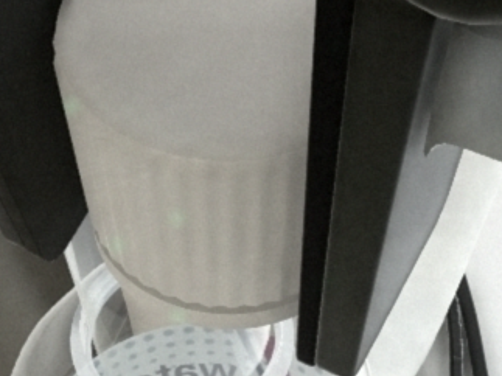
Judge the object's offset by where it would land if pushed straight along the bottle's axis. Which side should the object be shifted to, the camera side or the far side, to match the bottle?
The far side, 1.2 mm.
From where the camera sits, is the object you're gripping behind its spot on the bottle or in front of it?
In front
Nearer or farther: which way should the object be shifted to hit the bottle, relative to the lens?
Farther
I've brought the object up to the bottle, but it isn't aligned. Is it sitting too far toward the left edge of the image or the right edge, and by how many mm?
The right edge, 6.4 mm
